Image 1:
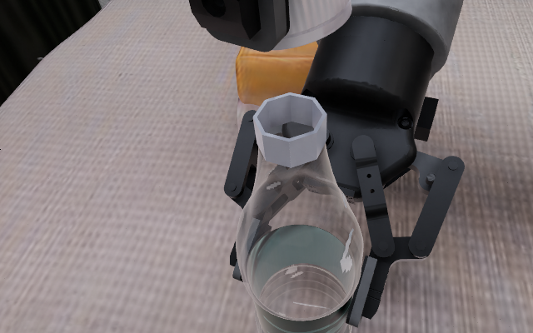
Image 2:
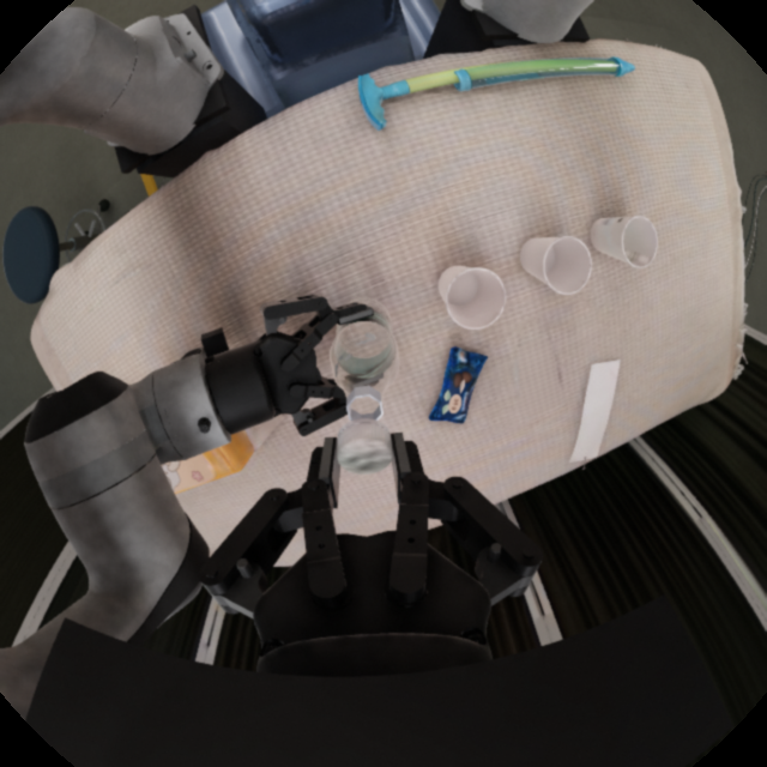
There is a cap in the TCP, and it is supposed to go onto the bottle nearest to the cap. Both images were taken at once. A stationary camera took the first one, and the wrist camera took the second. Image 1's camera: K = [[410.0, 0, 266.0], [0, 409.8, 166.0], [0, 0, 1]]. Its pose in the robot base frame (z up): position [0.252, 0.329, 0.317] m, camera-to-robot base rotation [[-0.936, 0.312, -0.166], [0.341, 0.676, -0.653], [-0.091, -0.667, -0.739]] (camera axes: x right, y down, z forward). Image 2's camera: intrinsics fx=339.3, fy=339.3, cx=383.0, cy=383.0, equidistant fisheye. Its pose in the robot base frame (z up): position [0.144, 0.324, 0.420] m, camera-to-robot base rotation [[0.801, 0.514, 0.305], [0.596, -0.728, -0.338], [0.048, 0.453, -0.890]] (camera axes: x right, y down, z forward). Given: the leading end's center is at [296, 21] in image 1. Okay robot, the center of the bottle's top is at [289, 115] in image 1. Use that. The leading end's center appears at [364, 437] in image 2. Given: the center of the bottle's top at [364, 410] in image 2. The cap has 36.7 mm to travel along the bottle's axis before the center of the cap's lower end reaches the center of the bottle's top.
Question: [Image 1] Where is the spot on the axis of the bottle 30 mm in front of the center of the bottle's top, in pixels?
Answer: [284, 39]

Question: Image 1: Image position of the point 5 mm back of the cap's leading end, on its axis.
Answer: [292, 4]

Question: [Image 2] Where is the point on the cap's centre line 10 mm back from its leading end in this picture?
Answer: [364, 449]

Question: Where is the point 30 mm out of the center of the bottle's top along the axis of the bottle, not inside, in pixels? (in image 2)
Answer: [364, 436]

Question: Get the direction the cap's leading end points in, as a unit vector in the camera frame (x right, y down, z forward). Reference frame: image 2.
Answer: [-0.07, -0.63, 0.77]

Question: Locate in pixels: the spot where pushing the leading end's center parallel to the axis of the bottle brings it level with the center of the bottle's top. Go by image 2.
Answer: [364, 405]

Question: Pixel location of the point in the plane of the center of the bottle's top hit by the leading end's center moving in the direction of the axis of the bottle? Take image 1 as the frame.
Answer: [300, 118]

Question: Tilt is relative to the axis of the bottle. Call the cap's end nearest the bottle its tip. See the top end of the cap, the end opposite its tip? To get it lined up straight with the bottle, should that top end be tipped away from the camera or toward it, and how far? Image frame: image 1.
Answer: Toward the camera, 5 degrees.

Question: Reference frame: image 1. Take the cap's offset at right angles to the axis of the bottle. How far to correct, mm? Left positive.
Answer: 3.7 mm

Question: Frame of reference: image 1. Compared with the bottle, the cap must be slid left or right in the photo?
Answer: Left

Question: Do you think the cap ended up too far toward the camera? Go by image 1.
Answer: Yes
